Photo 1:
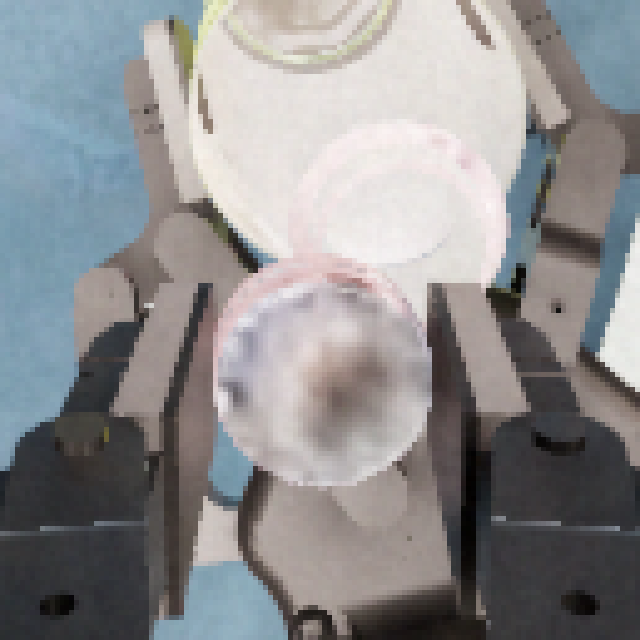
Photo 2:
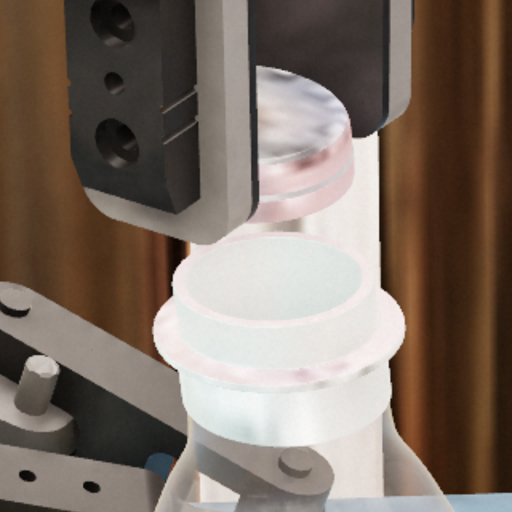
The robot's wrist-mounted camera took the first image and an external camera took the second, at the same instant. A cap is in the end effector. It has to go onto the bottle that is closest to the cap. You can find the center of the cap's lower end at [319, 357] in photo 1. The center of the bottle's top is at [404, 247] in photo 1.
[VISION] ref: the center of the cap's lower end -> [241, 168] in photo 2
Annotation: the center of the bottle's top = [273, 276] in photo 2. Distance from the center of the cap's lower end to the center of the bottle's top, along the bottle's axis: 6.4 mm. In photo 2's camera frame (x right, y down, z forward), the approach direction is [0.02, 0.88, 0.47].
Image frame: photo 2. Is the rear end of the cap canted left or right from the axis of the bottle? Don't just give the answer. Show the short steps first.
Leading end at [241, 168]
10 mm back along its center line: [244, 98]
If it were straight, that would be at [238, 97]
The difference has a component of 6.0 px right
At about 8.06 px/mm, that's 6.0 / 8.06 = 0.7 mm
Its rear end leans asin(0.7 / 10) = 4° that way, so its leading end points left
So: Right
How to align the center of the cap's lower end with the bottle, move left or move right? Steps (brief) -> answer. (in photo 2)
Leading end at [241, 168], bottle at [273, 276]
Gap along the axis ≈ 6.4 mm
Pushed straight on, it lands at [242, 213]
Its miss has a component of 28.5 px left
Scale that way ≈ 8.06 px/mm
Offset = 28.5 / 8.06 = 3.5 mm
So: Right
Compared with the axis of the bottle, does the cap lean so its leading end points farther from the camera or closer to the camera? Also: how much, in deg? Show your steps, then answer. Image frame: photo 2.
Leading end at [241, 168]
10 mm back along its center line: [244, 98]
If it were straight, that would be at [238, 97]
The difference has a component of 1.1 px closer to the camera
At about 3.58 px/mm, that's 1.1 / 3.58 = 0.3 mm
Its rear end leans asin(0.3 / 10) = 2° that way, so its leading end points farther from the camera
So: Farther, 2°
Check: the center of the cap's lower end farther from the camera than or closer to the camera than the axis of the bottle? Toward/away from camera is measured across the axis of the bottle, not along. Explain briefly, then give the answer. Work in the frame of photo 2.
Photo 2: leading end at [241, 168], bottle at [273, 276]
Photo 1: leading end at [319, 357], bottle at [404, 247]
Let g be the gap along the axis, d the offset away from photo 2's camera, and s the offset to the right in photo 2
s ≈ -3.5 mm
In photo 2 it looks 13.6 mm out along the axis: 0.88 g + 0.48 d = 13.6
In photo 1 it looks -14.1 mm across the axis (right is positive): -0.92 d - 0.38 s = -14.1
Solving: g = 6.3 mm, d = 16.8 mm
So: Farther
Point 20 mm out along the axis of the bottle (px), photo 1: [419, 309]
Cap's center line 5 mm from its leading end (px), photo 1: [319, 372]
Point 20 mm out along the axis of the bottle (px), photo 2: [268, 131]
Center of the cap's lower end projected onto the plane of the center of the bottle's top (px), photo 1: [319, 336]
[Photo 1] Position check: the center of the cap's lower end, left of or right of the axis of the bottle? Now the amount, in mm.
Left, 13.0 mm
